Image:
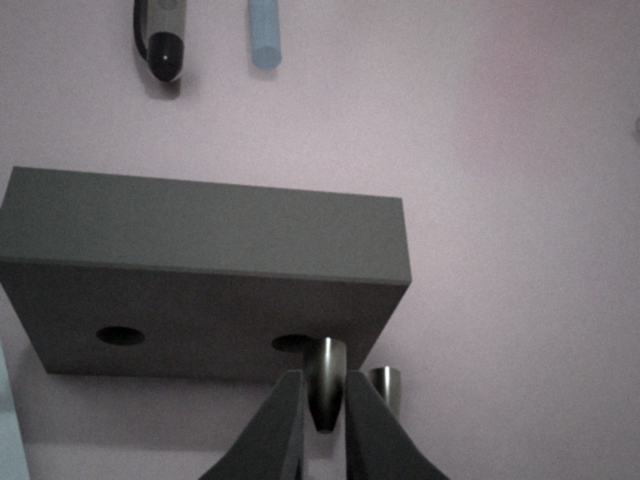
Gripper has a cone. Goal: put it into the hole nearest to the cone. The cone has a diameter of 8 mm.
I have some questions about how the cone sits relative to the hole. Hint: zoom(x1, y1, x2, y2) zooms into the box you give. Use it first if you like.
zoom(230, 270, 440, 480)
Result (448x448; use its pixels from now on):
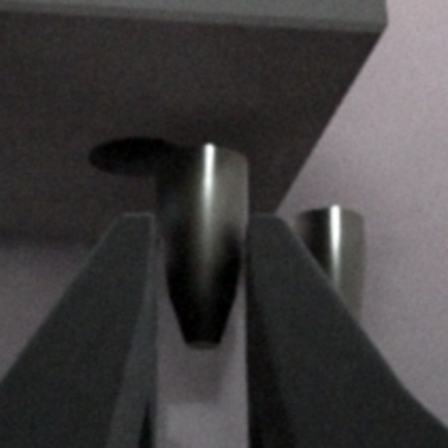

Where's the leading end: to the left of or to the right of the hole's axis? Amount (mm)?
right, 5.7 mm

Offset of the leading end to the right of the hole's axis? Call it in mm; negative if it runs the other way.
5.7

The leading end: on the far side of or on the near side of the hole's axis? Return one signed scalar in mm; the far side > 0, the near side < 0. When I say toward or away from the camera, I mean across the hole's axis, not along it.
-3.8

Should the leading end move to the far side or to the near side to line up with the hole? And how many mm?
far side, 3.8 mm

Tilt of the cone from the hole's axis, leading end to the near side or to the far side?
near side

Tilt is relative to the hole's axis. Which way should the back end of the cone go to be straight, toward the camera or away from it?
Toward the camera, by 2°.

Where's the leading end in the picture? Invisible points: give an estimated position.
(201, 159)

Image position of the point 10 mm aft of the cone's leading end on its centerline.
(202, 272)

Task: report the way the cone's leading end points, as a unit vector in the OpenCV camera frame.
[-0.01, -0.86, 0.51]

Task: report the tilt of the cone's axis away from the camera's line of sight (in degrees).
69°

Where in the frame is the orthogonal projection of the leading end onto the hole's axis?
(136, 177)

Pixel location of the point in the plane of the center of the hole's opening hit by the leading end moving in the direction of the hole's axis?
(200, 138)
